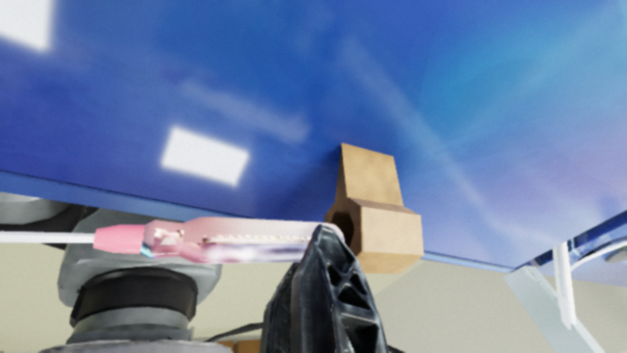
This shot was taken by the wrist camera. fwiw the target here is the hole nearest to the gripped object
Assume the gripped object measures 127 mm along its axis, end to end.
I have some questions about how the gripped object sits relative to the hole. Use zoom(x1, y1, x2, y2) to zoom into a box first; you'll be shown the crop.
zoom(200, 153, 400, 353)
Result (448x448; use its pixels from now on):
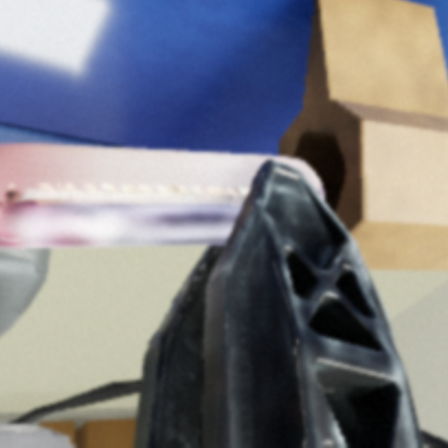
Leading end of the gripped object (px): (307,200)
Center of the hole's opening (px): (315,175)
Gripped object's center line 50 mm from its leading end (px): (70,195)
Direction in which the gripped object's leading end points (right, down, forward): [0.82, 0.15, 0.56]
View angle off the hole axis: 57 degrees
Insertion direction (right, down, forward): [0.88, 0.17, 0.44]
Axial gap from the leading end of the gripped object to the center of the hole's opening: 2 mm
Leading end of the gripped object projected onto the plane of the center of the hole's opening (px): (313,200)
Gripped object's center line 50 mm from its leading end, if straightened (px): (61,182)
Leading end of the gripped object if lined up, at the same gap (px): (309,174)
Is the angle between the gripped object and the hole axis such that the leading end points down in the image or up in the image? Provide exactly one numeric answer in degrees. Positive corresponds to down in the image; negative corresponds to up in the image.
-2
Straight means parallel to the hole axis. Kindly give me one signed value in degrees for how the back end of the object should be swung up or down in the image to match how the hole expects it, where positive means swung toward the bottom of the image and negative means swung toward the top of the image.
-2°
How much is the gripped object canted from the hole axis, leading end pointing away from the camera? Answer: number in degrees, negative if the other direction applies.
8
